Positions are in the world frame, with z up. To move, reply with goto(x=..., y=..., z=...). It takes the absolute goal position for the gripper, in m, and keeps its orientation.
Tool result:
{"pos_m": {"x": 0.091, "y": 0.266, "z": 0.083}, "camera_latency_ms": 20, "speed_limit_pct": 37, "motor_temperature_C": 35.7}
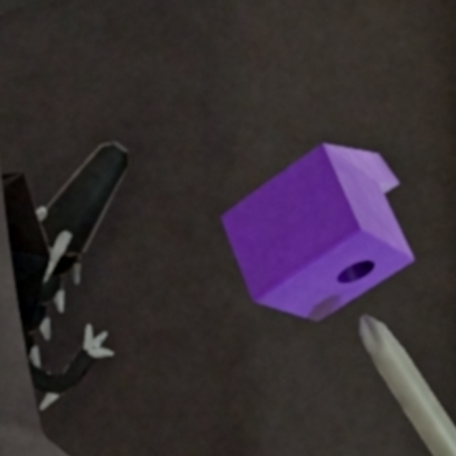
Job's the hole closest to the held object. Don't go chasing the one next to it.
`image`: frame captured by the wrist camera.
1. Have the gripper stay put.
goto(x=0.091, y=0.266, z=0.083)
